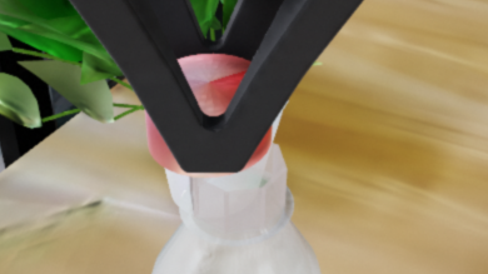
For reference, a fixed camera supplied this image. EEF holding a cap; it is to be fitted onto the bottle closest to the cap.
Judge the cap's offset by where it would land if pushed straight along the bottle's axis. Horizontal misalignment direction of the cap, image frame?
left
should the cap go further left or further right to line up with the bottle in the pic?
further right
